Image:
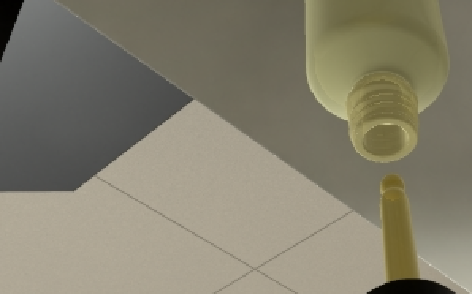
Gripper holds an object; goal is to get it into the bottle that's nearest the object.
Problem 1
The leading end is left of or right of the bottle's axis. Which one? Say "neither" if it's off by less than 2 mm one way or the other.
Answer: neither
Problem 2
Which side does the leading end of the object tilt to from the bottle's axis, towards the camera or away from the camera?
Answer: Away
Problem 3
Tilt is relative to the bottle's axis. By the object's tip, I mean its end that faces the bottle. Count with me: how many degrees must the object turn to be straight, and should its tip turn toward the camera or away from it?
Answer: 22 degrees, toward the camera.
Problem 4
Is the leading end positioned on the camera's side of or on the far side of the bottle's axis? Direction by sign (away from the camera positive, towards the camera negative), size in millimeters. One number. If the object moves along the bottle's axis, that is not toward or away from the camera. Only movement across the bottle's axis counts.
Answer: 0.3
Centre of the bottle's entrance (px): [385, 140]
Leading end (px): [391, 181]
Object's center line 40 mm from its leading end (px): [401, 269]
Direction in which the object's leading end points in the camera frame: [-0.06, -0.36, 0.93]
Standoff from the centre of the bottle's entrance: 13.8 mm
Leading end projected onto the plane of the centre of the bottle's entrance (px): [387, 141]
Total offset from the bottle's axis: 0.6 mm
